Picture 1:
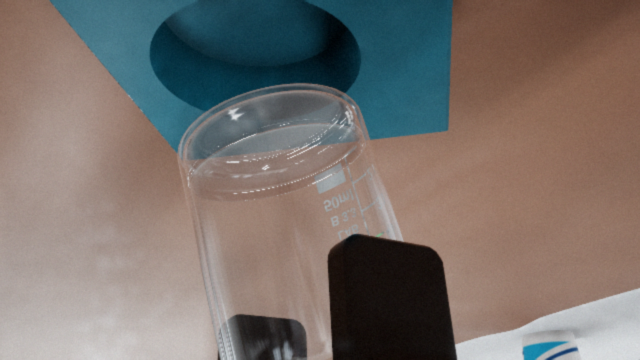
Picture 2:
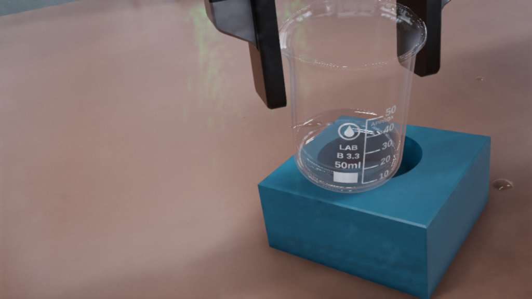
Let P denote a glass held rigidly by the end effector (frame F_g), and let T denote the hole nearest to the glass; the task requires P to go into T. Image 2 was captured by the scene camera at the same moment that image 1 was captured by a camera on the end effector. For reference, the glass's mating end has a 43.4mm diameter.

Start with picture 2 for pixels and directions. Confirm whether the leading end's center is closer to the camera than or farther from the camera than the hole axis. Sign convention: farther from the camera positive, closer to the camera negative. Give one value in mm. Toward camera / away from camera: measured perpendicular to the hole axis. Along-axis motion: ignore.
-12.4

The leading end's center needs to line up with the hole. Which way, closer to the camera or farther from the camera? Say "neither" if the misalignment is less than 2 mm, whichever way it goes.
farther

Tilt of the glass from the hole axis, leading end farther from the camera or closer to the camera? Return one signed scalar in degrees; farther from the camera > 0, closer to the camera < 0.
14

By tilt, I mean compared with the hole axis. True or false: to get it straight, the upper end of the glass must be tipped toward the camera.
False

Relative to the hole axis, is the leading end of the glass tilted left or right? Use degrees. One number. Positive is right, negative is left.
-6

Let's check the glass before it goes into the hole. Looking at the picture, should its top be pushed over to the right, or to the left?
Left
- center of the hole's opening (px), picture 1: (257, 66)
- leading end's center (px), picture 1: (267, 124)
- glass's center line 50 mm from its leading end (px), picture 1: (324, 336)
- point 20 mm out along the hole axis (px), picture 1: (255, 148)
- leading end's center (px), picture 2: (346, 159)
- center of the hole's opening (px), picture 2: (368, 154)
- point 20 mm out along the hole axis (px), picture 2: (365, 112)
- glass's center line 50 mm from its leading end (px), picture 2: (351, 54)
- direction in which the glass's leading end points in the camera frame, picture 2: [0.07, 0.74, 0.66]
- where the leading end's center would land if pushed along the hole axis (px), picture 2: (347, 170)
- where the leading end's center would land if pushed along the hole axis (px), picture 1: (267, 105)
